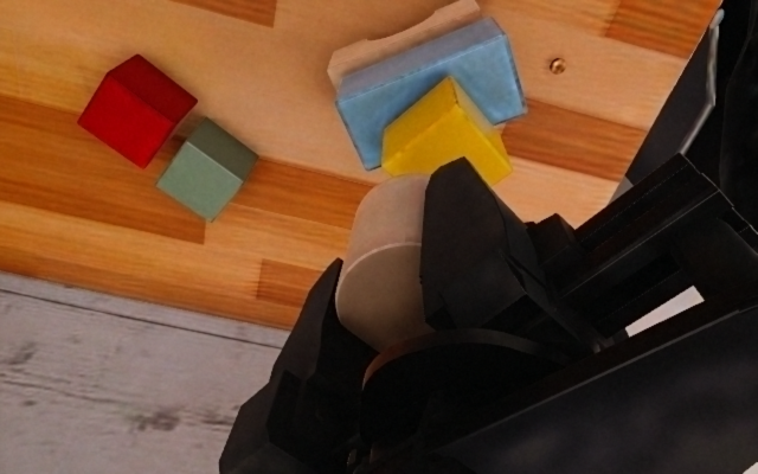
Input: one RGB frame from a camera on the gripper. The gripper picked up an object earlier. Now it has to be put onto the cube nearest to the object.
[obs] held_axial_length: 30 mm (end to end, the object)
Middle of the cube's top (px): [447, 169]
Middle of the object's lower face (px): [416, 227]
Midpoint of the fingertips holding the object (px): [419, 250]
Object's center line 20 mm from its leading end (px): [414, 277]
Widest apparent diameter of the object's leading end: 124 px
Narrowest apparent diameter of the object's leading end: 107 px
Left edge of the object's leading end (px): [355, 233]
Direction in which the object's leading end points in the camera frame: [0.08, -0.52, 0.85]
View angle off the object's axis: 30.1°
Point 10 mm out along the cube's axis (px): [450, 185]
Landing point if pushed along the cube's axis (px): [413, 155]
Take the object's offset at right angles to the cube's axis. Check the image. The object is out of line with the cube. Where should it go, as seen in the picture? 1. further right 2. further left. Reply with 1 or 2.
1
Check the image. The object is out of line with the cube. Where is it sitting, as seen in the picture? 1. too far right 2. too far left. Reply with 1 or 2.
2
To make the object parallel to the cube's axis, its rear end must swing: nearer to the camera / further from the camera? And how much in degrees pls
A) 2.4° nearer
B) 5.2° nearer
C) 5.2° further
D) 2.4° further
D
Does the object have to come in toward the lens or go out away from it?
out
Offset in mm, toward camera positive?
5.9 mm
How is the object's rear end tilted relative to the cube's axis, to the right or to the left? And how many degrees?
2.0° left
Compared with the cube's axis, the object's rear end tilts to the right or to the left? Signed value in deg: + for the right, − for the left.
-2.0
